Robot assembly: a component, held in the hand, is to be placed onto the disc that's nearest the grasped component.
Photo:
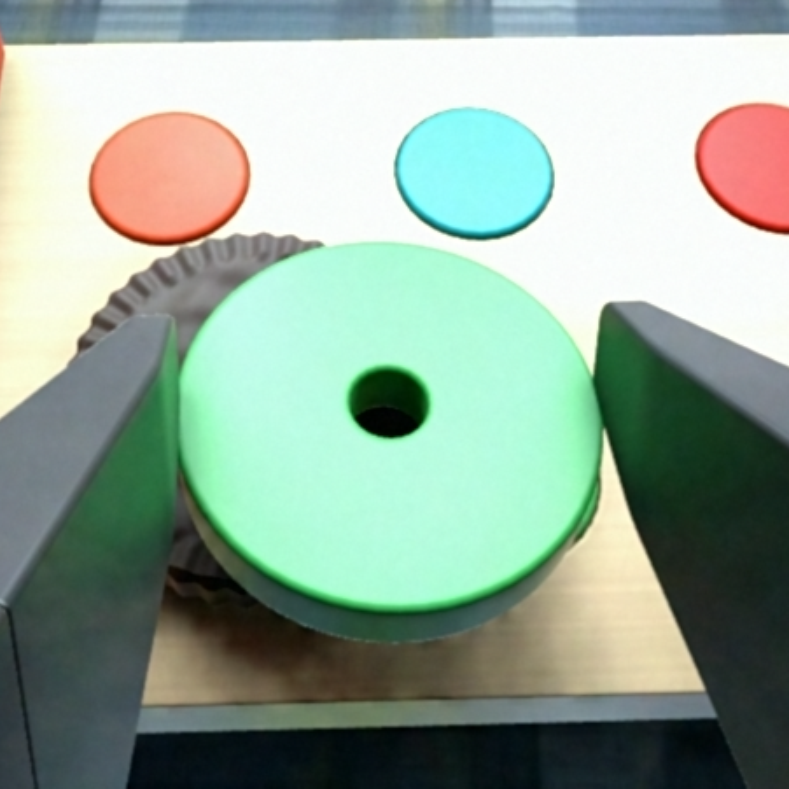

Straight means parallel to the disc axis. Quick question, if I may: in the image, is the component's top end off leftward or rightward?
It is off 2° rightward.
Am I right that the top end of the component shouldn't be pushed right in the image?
Yes
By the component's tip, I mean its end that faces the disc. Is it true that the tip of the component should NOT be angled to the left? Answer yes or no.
yes
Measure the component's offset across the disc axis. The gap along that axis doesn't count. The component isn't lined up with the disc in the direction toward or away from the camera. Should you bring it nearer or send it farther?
Farther
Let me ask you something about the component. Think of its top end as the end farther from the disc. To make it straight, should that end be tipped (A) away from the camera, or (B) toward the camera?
B
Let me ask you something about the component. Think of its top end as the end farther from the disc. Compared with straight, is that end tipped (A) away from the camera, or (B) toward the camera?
A
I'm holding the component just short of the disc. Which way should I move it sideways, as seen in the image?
Left.
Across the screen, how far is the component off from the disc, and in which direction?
14 mm to the right
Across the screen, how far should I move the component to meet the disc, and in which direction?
14 mm to the left
